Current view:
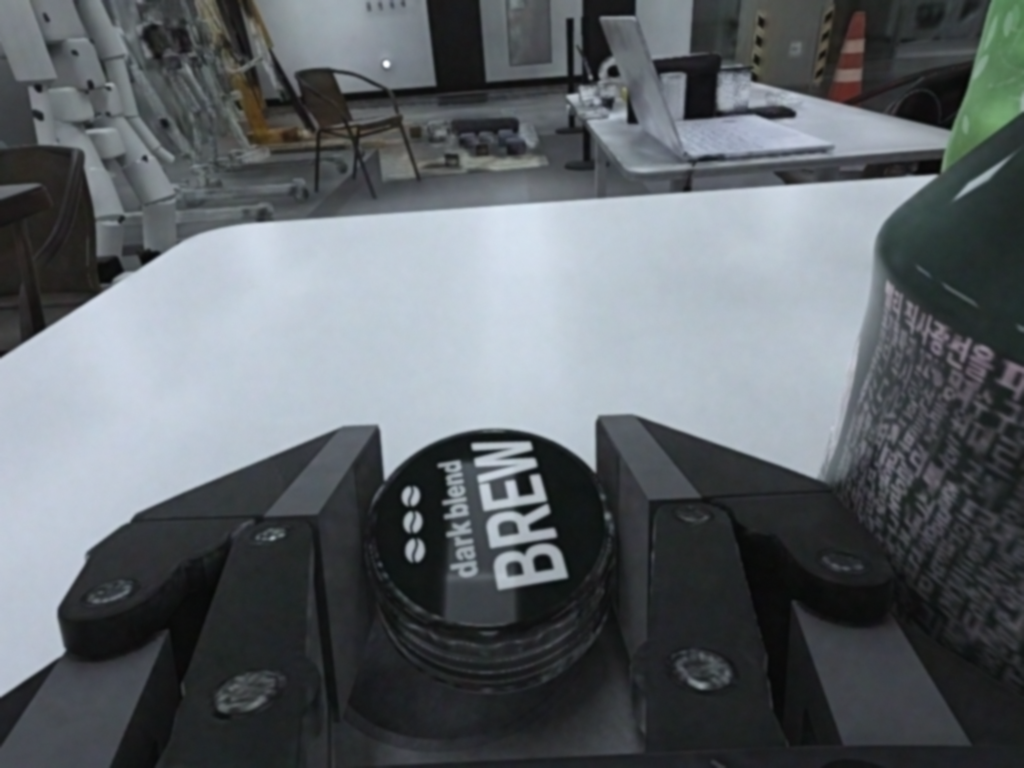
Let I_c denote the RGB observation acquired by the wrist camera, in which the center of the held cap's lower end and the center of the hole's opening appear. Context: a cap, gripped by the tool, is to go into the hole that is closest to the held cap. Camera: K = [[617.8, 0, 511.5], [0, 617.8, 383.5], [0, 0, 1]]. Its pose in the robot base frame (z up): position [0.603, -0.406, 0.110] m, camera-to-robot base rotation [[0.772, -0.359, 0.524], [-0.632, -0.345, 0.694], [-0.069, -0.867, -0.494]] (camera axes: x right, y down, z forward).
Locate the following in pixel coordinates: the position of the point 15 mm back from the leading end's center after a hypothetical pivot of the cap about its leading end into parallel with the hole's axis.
[486, 509]

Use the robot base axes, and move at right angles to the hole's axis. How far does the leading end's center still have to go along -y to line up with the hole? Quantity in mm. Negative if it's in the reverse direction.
-5.0

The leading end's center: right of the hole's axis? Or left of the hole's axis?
right

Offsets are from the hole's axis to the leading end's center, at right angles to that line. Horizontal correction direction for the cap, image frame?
left

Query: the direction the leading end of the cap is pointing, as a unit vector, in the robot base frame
[0.11, 0.20, -0.97]

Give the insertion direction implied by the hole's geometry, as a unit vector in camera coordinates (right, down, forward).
[0.07, 0.87, 0.49]

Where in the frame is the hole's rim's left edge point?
[325, 635]

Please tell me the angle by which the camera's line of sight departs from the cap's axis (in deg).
30 deg

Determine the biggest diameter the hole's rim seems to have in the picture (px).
264 px

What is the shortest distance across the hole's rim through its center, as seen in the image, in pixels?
209 px

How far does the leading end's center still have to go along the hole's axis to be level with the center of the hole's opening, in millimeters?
8.2 mm

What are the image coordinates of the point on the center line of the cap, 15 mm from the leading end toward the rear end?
[490, 525]

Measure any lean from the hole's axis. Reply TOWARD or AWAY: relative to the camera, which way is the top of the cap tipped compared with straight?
TOWARD

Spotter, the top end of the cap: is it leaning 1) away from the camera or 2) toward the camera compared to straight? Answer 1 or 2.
2

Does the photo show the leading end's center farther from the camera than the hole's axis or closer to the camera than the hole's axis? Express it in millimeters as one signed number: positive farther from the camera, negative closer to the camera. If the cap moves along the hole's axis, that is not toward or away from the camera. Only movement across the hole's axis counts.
-1.6

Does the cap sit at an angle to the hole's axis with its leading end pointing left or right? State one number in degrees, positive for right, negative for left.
0

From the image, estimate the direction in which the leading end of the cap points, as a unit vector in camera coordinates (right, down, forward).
[0.03, 0.74, 0.67]

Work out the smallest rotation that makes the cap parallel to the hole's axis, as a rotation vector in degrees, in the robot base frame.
[-11, 6, 0]

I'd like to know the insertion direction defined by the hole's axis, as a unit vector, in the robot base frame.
[0.00, 0.00, -1.00]

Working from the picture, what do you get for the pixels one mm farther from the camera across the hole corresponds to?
4.6

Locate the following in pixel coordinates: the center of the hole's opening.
[455, 612]

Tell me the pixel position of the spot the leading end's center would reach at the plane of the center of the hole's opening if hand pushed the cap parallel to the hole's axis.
[498, 611]

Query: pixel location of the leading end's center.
[494, 578]
